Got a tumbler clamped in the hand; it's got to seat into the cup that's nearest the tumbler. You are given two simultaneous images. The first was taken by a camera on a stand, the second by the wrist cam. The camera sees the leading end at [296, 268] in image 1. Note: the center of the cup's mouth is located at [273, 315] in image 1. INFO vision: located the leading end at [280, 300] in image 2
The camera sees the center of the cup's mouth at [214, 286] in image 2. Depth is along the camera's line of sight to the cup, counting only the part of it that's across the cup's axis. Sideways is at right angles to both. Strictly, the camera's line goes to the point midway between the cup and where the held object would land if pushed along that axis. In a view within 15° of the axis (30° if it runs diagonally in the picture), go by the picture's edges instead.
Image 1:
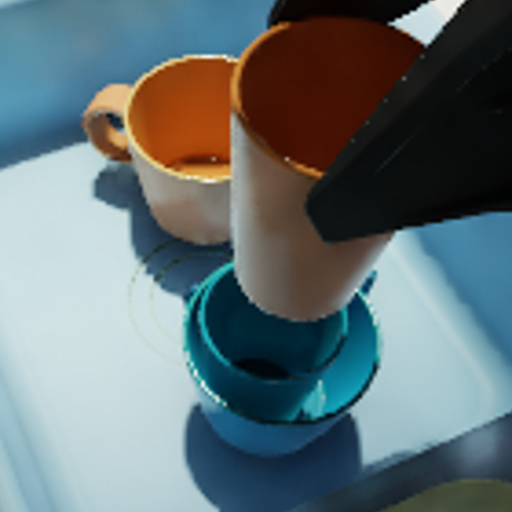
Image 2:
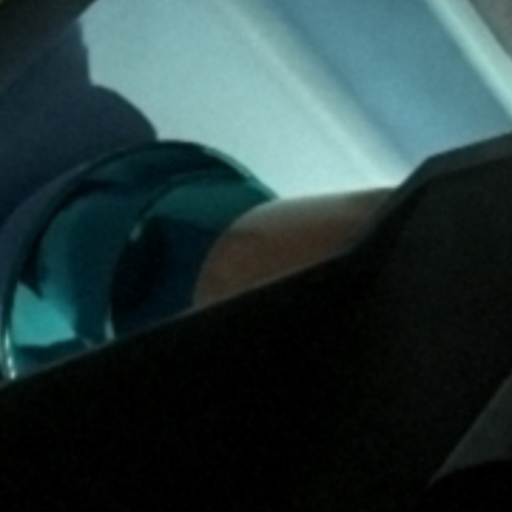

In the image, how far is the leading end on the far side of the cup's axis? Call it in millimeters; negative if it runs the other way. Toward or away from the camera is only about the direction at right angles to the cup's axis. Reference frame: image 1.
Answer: -2.2
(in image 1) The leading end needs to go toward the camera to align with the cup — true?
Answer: no
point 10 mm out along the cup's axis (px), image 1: [278, 295]
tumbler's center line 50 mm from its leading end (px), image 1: [343, 104]
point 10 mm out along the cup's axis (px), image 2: [244, 294]
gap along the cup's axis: 25.8 mm
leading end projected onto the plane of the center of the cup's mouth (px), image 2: [199, 278]
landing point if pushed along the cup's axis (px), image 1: [282, 324]
